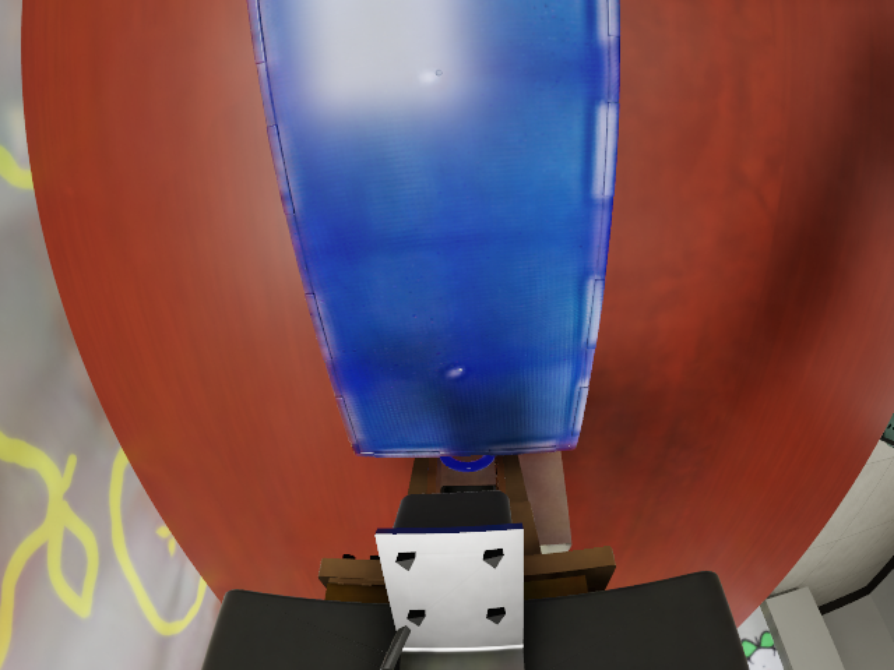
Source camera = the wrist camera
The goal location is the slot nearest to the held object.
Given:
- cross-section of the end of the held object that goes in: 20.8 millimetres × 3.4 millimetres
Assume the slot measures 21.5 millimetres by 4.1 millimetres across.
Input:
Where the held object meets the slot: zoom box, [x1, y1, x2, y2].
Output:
[380, 310, 580, 510]
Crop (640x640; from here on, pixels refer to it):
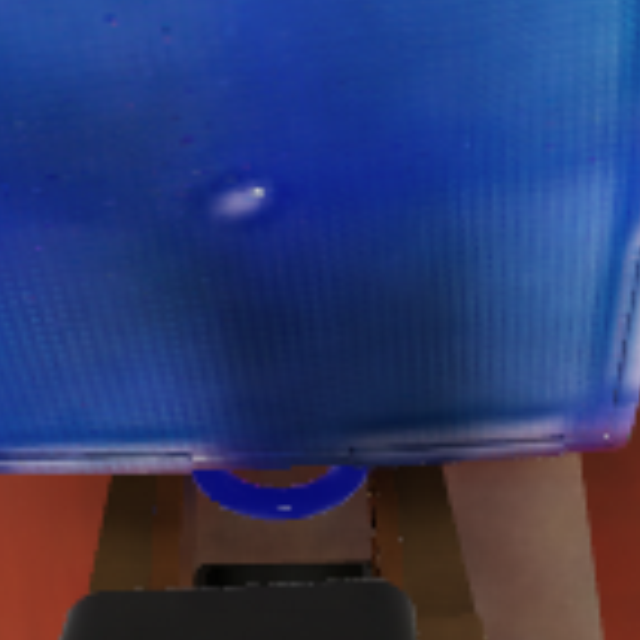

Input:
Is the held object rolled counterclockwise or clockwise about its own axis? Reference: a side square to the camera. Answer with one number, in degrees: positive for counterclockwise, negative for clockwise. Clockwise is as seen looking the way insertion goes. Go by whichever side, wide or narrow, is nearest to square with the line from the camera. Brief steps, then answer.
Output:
Across its leading end, its midline runs from (239, 514) to (327, 512)
Square to the camera, that would run from (239, 516) to (326, 510)
So it's rolled about 2° clockwise
So: -2

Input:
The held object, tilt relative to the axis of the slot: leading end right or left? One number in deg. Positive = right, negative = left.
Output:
-1

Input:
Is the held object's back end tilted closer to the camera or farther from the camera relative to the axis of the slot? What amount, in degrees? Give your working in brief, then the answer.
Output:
If it were straight, the held object would be seen about 27° from end-on
It's seen about 37° from end-on
Its back end leans 37 - 27 = 10° farther from the camera, so its leading end points closer to the camera
So: 10 degrees farther

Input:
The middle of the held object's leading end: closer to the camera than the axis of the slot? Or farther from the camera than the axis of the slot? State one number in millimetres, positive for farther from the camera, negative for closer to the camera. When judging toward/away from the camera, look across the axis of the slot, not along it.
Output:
1.7

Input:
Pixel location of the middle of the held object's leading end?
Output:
(282, 513)

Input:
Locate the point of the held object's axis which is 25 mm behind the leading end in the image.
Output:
(274, 375)

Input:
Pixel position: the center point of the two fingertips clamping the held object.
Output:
(277, 436)

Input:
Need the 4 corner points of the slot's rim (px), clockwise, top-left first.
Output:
(206, 566), (371, 562), (372, 591), (205, 594)

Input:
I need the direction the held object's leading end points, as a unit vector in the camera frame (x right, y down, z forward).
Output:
[0.07, 0.81, 0.58]

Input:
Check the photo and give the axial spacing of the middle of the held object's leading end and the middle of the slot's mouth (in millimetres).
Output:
16.0

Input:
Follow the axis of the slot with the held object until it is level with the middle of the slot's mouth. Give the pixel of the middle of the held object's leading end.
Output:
(287, 567)

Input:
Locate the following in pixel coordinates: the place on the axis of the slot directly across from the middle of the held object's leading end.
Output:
(284, 526)
